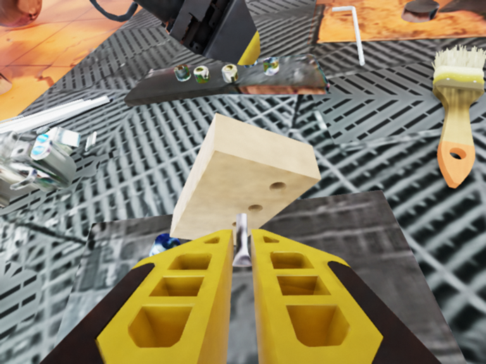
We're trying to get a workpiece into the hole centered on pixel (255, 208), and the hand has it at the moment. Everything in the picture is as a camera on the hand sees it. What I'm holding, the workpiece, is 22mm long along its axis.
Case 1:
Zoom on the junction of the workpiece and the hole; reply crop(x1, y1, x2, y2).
crop(180, 170, 310, 300)
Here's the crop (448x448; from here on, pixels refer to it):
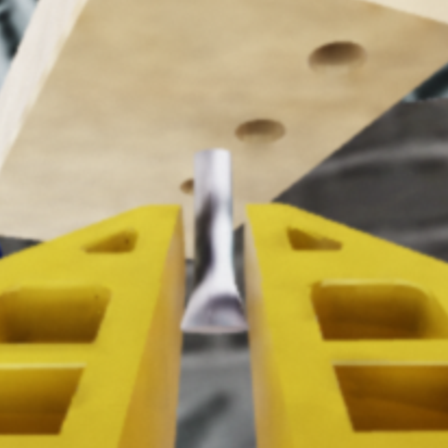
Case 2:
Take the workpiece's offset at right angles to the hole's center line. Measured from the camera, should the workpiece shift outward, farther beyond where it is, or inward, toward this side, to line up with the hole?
Outward
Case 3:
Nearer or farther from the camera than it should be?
nearer
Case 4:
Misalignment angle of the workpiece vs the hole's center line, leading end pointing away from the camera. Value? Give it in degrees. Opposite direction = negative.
-8
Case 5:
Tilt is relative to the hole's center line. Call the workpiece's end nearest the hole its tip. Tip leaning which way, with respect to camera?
Toward the camera.
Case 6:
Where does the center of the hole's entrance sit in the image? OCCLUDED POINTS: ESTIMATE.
[260, 132]
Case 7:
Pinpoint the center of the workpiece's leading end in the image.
[212, 155]
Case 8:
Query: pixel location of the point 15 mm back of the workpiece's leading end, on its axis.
[213, 270]
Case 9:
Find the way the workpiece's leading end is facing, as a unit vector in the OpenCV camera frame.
[-0.01, -0.89, 0.45]
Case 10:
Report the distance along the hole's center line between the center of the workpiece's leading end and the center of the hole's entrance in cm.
0.8 cm
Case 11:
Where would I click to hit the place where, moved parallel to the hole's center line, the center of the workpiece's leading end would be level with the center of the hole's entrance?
[211, 105]
